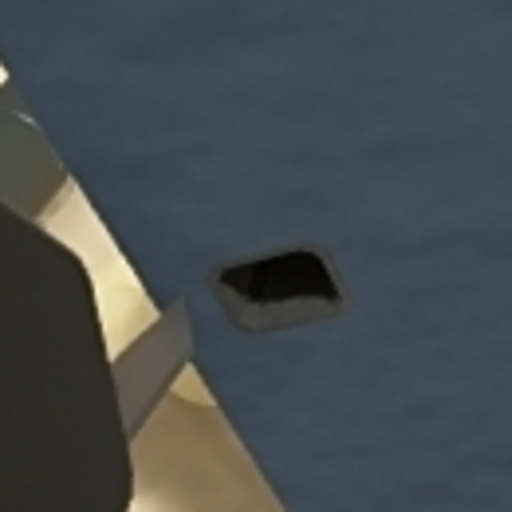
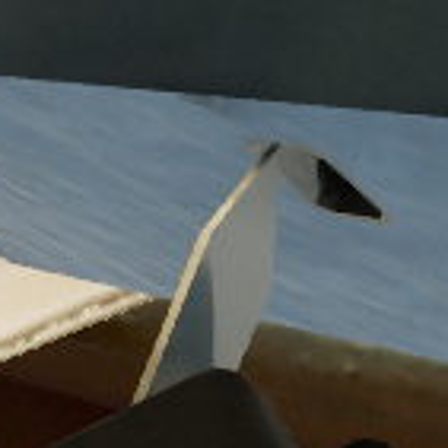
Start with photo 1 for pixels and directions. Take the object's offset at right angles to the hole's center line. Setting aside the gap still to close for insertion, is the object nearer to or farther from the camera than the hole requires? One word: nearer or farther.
farther
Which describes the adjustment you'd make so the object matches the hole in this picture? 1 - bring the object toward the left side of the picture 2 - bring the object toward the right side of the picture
2
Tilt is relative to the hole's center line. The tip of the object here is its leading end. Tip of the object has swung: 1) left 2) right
2
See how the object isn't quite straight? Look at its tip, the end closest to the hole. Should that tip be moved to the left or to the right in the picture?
Left
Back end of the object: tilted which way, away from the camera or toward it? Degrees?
Toward the camera, 8°
